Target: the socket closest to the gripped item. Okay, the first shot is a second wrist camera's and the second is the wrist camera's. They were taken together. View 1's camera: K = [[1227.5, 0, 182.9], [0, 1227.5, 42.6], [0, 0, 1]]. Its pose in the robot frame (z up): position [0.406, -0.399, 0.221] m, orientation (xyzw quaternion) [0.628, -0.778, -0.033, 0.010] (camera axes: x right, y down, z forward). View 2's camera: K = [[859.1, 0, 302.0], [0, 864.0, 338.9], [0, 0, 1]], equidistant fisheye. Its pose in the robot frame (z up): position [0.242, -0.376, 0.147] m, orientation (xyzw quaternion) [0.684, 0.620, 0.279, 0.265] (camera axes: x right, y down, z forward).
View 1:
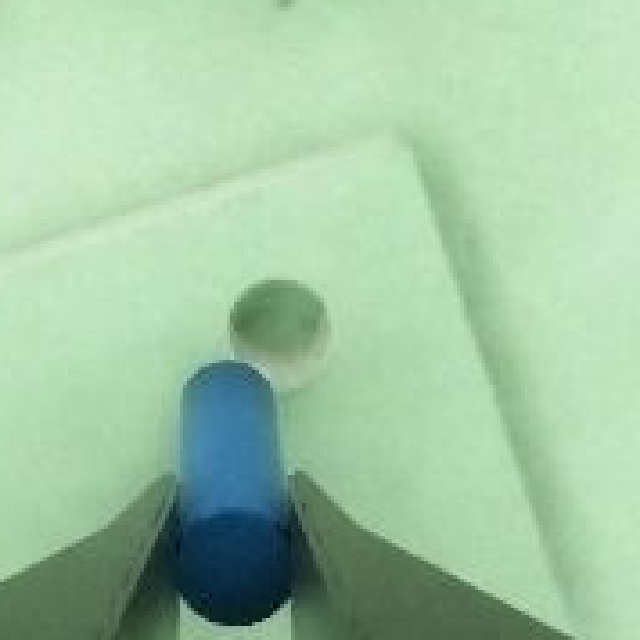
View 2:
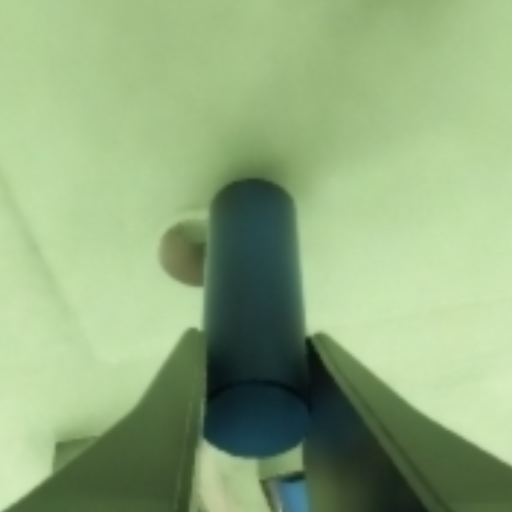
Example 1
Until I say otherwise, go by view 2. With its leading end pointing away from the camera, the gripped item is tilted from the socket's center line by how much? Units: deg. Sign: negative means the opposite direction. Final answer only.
3

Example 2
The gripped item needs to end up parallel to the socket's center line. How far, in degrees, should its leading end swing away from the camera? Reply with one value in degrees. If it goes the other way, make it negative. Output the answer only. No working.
-3

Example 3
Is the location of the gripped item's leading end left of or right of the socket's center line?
Right

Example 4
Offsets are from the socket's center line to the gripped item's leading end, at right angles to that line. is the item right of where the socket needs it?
yes

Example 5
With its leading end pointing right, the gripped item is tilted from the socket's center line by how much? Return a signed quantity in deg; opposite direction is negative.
0

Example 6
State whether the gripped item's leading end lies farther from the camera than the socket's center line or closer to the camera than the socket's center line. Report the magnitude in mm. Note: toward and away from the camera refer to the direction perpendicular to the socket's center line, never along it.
Closer, 11.6 mm
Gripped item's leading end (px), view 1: (228, 405)
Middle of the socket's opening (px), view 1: (279, 329)
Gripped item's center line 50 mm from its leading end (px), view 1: (235, 569)
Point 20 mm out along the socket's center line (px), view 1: (286, 368)
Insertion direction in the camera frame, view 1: [0.03, -0.06, 1.00]
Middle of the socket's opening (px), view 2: (201, 254)
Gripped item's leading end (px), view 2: (252, 214)
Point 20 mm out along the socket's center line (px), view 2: (197, 328)
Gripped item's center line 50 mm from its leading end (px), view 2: (255, 423)
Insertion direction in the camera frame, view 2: [-0.05, -0.71, 0.70]
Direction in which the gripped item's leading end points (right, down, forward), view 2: [-0.05, -0.67, 0.74]
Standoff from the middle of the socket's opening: 2.7 mm
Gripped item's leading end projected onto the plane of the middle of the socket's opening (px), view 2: (252, 206)
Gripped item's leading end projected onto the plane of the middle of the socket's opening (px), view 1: (227, 400)

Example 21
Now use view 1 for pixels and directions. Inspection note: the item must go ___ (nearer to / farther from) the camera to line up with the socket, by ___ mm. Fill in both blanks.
Nearer to, 11.3 mm

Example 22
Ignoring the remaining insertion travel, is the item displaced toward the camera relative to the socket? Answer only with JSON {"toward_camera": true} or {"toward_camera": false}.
{"toward_camera": false}
